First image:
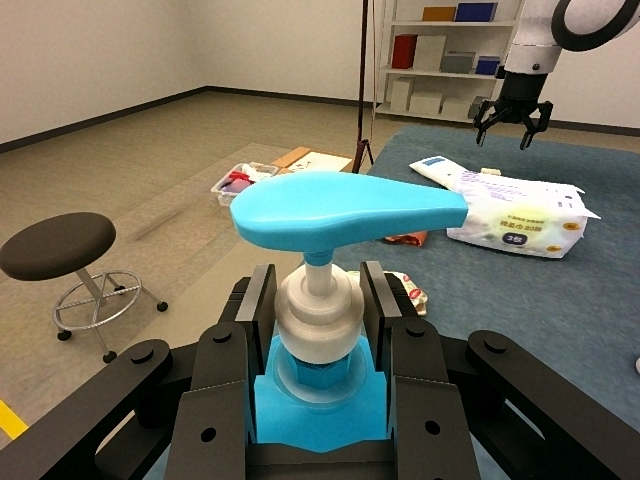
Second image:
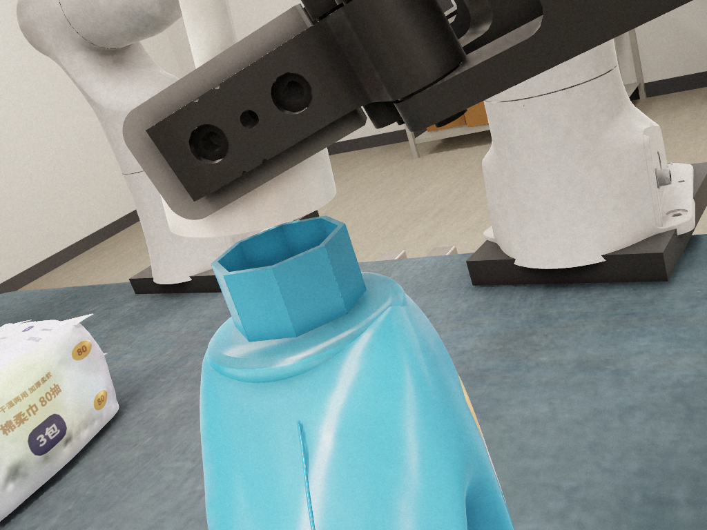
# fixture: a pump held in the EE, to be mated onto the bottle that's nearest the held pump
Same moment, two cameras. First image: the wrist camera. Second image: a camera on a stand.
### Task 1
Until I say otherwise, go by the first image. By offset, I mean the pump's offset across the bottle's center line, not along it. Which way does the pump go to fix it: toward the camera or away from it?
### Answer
Toward the camera, 2.3 mm.
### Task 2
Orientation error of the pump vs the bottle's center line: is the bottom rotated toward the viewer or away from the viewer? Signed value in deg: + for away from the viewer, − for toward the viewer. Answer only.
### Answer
7
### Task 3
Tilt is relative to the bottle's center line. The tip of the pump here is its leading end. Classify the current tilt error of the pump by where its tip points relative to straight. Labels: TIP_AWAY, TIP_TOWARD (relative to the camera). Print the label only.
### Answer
TIP_AWAY
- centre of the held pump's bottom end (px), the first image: [319, 322]
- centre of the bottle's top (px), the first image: [319, 339]
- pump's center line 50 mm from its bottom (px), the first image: [317, 240]
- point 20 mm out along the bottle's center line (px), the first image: [318, 310]
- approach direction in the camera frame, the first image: [0.01, 0.79, 0.62]
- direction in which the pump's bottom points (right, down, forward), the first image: [0.01, 0.71, 0.71]
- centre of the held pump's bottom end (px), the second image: [253, 207]
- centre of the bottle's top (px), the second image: [277, 243]
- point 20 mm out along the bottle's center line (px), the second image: [245, 154]
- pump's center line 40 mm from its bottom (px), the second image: [205, 9]
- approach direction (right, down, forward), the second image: [0.30, 0.90, 0.33]
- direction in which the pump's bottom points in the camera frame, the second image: [0.18, 0.92, 0.35]
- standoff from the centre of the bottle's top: 9.0 mm
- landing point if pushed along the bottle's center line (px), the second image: [267, 245]
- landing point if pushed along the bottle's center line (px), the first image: [320, 335]
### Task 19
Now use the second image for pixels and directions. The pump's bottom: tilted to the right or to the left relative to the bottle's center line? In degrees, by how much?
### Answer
left, 6 deg
